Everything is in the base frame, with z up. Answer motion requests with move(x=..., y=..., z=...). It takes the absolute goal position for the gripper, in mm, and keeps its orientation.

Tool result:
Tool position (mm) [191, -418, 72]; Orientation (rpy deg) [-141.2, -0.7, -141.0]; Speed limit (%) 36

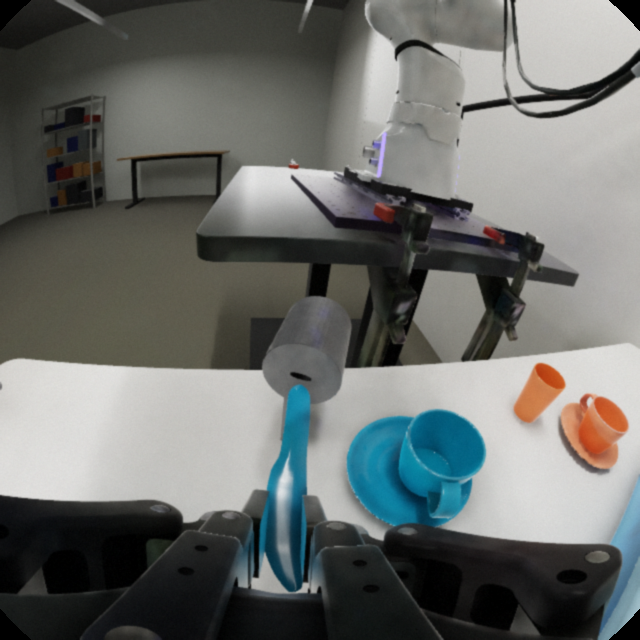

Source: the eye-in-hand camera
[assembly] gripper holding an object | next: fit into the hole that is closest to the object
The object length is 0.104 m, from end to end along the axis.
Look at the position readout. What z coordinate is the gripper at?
72 mm
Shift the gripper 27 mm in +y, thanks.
move(x=191, y=-391, z=72)
